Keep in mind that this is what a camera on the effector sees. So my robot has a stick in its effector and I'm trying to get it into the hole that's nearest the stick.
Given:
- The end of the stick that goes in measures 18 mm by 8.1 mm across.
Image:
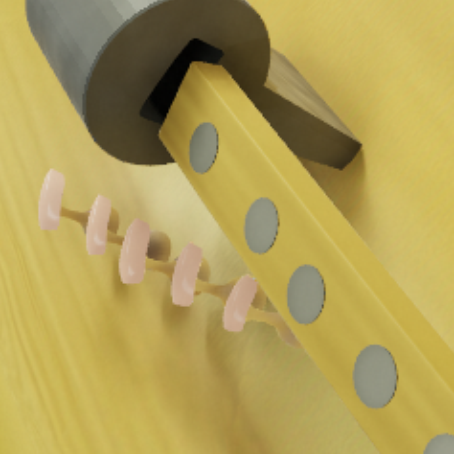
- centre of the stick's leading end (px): (189, 100)
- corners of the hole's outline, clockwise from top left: (191, 35), (225, 51), (170, 128), (135, 114)
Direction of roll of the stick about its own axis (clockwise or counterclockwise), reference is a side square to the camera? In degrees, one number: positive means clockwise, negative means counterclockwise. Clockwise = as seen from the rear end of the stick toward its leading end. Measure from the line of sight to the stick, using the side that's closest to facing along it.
-36
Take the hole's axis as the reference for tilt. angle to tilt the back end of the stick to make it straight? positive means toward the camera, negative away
-2°
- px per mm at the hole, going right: 5.1
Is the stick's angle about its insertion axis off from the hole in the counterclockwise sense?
Yes.
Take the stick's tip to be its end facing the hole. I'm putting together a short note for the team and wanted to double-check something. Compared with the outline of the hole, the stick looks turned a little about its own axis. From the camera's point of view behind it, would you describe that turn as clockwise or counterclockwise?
Counterclockwise
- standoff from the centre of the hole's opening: 0.2 cm
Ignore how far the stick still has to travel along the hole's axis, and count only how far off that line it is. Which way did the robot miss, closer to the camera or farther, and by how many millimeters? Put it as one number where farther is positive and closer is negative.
+3 mm
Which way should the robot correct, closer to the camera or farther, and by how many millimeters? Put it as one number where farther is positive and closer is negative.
-3 mm
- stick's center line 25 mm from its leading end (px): (240, 170)
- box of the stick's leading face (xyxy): [155, 58, 223, 139]
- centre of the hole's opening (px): (180, 83)
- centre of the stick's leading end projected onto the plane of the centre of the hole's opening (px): (185, 94)
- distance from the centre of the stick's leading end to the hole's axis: 0.3 cm
